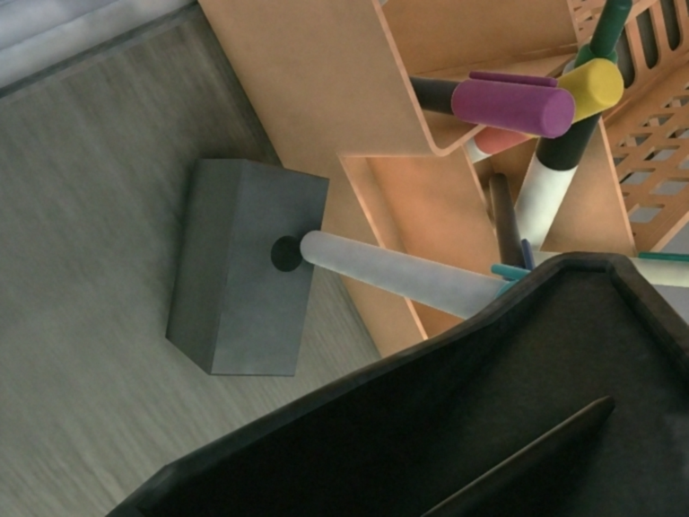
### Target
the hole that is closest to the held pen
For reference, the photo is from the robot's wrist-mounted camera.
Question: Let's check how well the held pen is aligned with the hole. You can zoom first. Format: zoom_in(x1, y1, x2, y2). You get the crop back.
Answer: zoom_in(230, 130, 400, 300)
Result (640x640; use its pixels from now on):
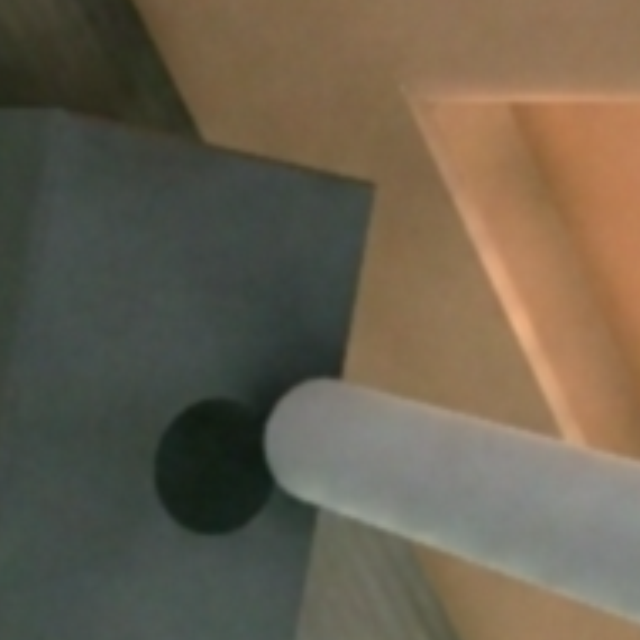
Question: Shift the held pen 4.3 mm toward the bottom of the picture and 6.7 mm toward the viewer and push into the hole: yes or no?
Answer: Yes. It's already straight, so go ahead.
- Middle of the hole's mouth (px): (216, 466)
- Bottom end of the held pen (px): (313, 437)
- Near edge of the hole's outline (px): (156, 451)
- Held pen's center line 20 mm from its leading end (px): (441, 478)
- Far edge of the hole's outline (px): (275, 482)
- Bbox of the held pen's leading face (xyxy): [258, 376, 365, 497]
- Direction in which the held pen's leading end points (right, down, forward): [-0.52, -0.17, 0.84]
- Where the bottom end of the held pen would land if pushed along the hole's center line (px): (299, 434)
